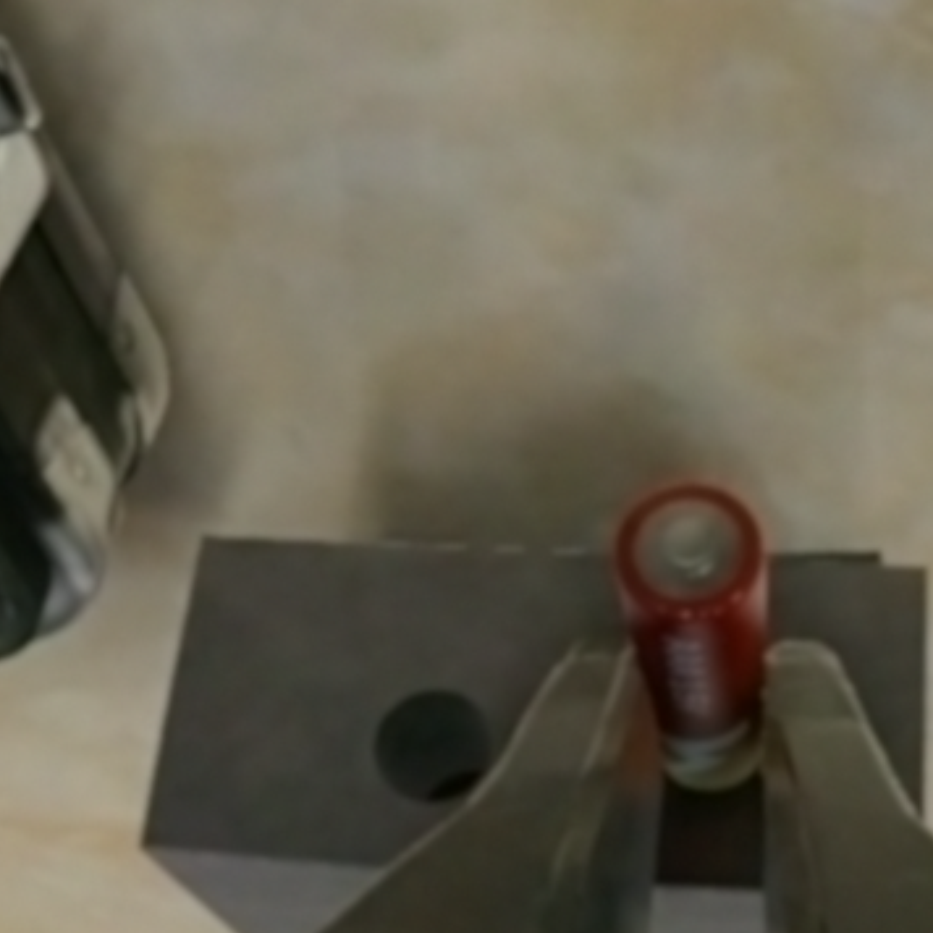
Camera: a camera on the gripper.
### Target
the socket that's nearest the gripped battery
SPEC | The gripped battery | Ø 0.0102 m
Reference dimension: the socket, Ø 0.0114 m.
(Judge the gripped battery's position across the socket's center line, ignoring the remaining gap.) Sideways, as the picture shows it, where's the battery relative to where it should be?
Too far left

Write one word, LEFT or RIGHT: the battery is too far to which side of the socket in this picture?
LEFT

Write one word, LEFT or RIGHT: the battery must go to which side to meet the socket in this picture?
RIGHT

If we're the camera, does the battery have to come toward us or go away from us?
toward us

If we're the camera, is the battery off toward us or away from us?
away from us

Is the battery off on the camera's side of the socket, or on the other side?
the other side

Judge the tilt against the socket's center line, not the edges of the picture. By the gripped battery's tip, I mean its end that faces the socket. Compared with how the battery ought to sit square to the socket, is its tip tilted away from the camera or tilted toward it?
Away from the camera
